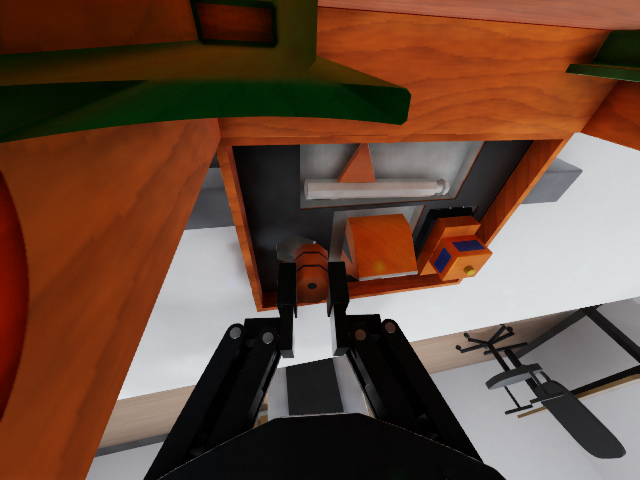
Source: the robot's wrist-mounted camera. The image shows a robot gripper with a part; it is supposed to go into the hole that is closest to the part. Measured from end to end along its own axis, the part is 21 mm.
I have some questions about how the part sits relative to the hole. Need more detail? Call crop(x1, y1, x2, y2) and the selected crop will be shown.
crop(240, 210, 350, 320)
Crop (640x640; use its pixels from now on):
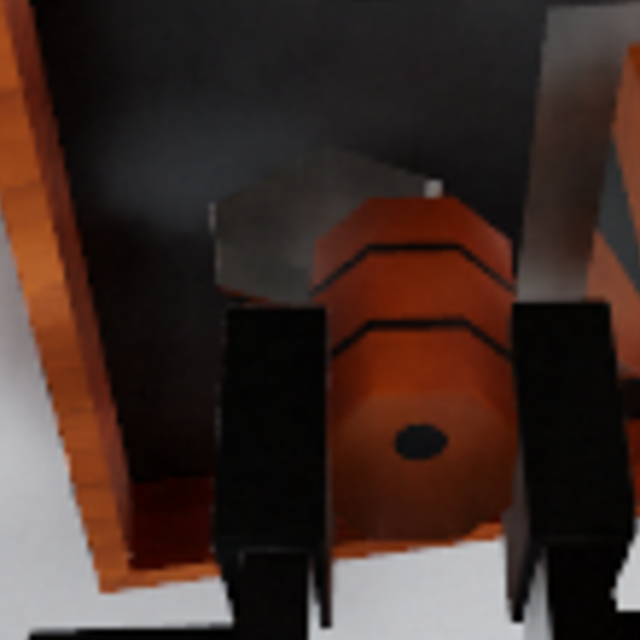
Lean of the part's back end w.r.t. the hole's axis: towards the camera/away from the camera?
Towards
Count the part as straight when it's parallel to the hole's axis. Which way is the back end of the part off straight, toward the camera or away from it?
Toward the camera, by 7.8°.
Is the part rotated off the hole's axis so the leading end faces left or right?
Right
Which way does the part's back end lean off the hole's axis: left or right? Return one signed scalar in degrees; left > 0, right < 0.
6.4
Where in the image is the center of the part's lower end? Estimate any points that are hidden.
[411, 268]
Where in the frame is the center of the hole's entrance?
[329, 240]
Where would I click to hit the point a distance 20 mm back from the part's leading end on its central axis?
[419, 462]
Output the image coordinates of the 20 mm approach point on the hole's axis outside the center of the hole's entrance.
[361, 445]
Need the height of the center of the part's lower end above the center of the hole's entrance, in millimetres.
4 mm
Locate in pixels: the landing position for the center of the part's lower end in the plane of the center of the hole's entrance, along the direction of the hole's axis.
[403, 230]
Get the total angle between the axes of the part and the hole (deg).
10.1°
